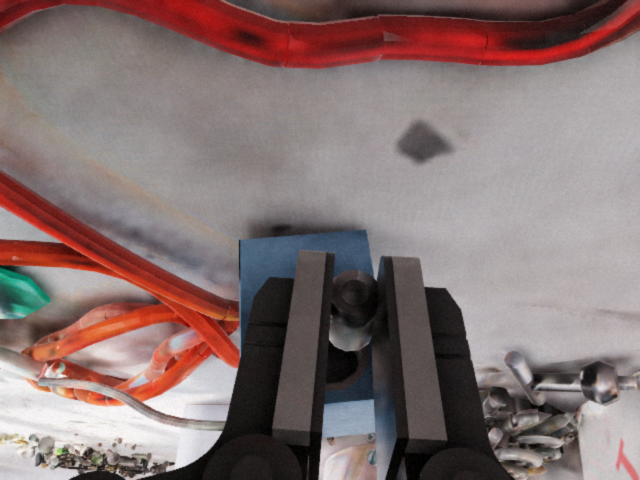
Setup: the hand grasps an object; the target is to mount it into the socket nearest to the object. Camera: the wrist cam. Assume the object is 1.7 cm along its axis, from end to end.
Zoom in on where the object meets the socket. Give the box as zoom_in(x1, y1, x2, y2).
zoom_in(250, 260, 420, 430)
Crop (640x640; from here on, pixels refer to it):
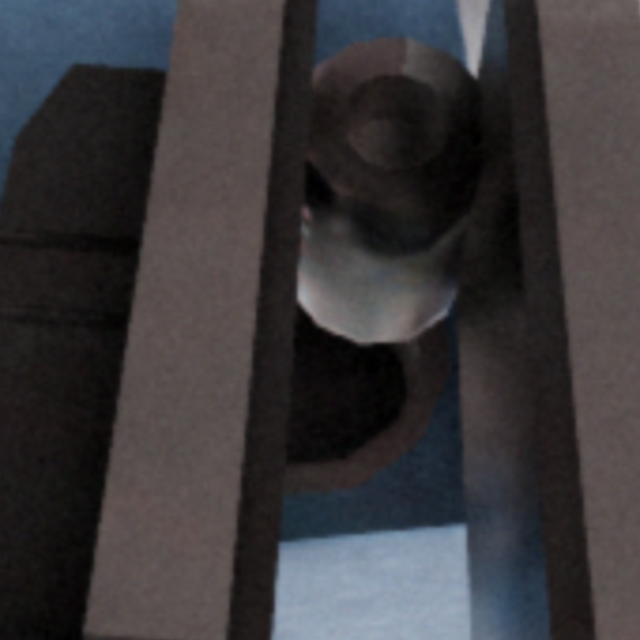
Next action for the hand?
Tilt the object's rear end 4 degrees toward the camera, pivoting on its leading end. Shift the object 0.0041 m left and 0.0041 m toward the camera. Then push it straight in.
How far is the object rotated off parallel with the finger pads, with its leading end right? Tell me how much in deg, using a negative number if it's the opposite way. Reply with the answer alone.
0
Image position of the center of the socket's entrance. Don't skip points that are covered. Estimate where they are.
(297, 344)
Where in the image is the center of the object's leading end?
(372, 272)
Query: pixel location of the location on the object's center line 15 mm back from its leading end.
(392, 142)
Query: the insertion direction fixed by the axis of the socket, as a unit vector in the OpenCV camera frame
[0.01, 0.55, 0.84]
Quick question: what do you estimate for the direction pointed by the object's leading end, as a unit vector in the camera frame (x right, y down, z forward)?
[-0.02, 0.60, 0.80]
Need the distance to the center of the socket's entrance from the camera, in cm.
11.3 cm
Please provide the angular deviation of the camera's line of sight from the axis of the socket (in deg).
21 degrees
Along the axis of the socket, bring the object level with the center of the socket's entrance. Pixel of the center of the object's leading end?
(371, 282)
